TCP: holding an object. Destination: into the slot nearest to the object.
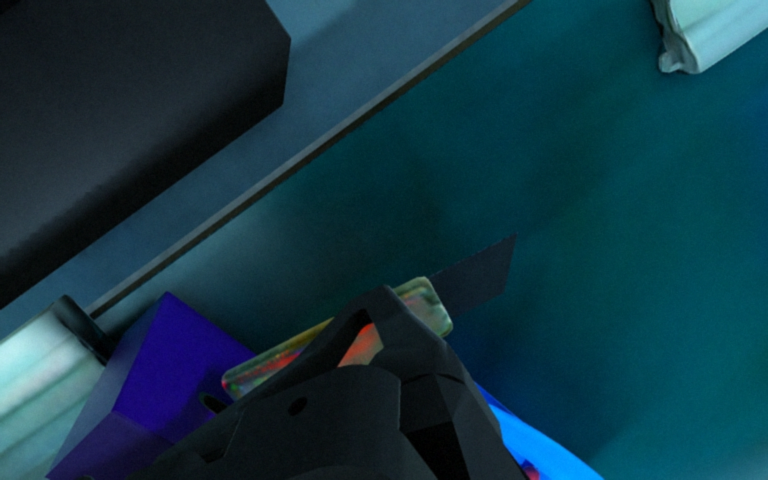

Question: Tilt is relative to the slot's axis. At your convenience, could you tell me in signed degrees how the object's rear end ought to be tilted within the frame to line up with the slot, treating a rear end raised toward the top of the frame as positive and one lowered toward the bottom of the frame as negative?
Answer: +17°
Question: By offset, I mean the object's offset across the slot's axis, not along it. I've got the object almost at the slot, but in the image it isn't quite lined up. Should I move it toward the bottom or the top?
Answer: bottom
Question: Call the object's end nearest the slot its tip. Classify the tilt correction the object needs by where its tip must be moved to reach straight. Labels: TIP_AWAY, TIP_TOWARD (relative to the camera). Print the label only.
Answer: TIP_TOWARD
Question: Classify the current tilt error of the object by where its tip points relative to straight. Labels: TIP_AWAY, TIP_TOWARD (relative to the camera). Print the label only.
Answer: TIP_AWAY
